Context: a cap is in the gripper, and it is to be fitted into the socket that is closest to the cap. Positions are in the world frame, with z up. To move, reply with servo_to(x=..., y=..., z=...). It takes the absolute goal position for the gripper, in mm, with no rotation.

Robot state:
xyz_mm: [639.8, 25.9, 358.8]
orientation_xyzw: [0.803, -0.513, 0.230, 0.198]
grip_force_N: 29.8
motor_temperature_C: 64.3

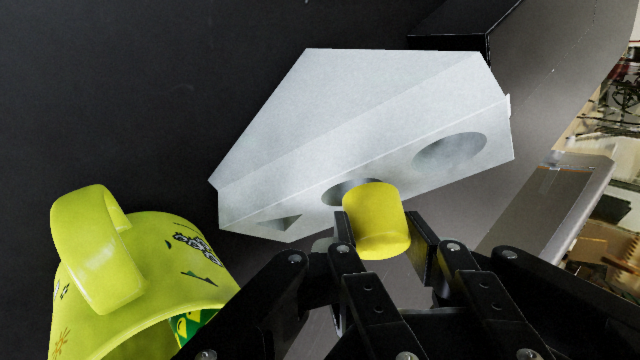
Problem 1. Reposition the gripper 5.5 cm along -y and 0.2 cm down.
servo_to(x=639.8, y=-29.1, z=356.8)
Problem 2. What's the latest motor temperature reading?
64.3 C
